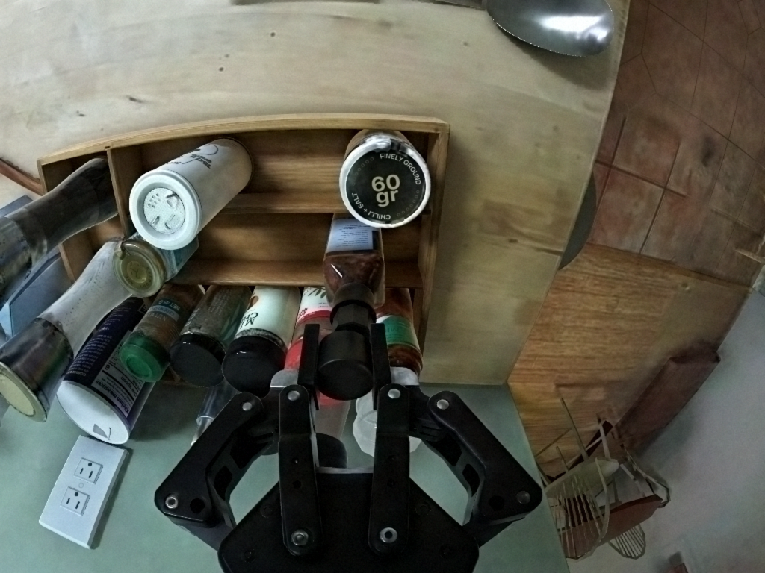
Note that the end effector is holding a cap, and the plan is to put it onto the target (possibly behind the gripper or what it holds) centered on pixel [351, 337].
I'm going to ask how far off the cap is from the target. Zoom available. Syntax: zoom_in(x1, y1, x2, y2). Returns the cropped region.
zoom_in(300, 270, 430, 400)
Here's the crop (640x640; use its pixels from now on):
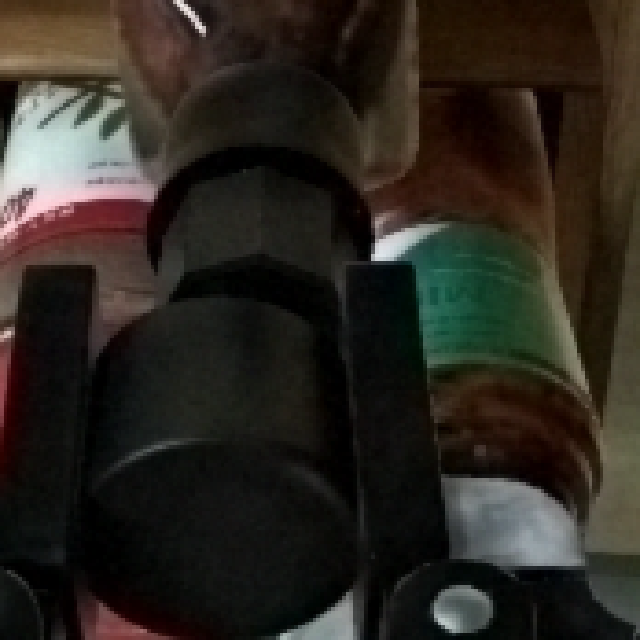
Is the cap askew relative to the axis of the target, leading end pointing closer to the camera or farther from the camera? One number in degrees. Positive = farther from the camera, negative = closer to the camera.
+1
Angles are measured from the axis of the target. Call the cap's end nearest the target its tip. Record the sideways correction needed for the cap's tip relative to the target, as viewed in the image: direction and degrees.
Right, 2°
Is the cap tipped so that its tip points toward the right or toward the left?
Its tip points toward the left.
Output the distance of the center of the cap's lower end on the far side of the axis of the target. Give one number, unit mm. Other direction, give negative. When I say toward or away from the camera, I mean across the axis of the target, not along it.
-3.9
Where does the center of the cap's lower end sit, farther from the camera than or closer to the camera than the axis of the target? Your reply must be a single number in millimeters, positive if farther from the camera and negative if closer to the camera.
-3.9
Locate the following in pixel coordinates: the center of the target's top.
(254, 334)
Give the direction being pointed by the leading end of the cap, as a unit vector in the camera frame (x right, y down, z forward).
[-0.08, -0.51, 0.86]
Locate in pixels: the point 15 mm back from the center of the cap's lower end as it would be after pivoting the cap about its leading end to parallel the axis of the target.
(214, 511)
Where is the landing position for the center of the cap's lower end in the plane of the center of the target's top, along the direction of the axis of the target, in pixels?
(225, 304)
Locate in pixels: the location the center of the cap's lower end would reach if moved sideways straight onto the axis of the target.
(250, 431)
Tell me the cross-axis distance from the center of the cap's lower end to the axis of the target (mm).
5.0
